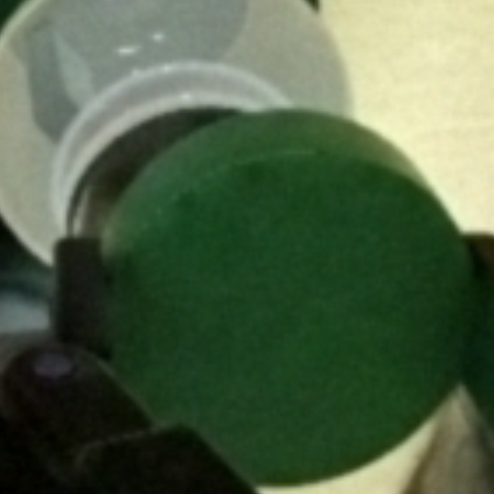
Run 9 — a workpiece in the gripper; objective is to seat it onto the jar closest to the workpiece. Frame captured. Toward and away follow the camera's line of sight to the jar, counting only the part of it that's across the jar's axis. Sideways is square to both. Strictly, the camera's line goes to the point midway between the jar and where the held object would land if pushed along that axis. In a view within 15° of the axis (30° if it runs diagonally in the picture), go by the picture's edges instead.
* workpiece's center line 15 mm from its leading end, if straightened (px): [296, 335]
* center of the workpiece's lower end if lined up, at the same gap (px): [217, 289]
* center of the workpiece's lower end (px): [275, 281]
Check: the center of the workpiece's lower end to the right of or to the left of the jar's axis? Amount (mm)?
right, 9 mm
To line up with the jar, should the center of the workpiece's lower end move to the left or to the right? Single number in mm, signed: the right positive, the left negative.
-9
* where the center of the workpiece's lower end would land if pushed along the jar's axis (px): [252, 224]
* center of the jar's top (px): [199, 231]
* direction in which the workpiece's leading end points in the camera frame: [0.00, -0.42, 0.91]
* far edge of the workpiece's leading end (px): [320, 420]
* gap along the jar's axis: 19 mm
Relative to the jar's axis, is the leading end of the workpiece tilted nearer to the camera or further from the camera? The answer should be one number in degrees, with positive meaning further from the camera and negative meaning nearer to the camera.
7
